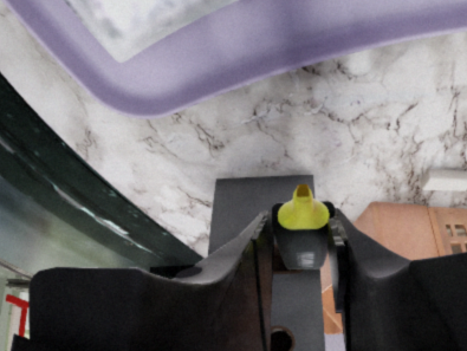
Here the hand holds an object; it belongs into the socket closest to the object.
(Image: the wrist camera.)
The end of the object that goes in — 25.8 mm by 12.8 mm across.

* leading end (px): (304, 260)
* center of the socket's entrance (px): (276, 259)
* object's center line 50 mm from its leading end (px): (303, 234)
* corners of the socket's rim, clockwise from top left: (253, 247), (298, 246), (299, 270), (253, 271)
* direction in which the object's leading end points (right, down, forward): [-0.01, 0.46, 0.89]
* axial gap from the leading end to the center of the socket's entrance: 0.3 mm
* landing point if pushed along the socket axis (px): (304, 261)
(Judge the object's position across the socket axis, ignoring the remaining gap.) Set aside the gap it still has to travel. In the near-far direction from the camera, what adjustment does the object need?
Move it farther from the camera.
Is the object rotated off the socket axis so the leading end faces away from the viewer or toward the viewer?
away
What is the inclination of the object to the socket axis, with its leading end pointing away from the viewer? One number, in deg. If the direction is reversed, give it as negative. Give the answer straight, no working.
3
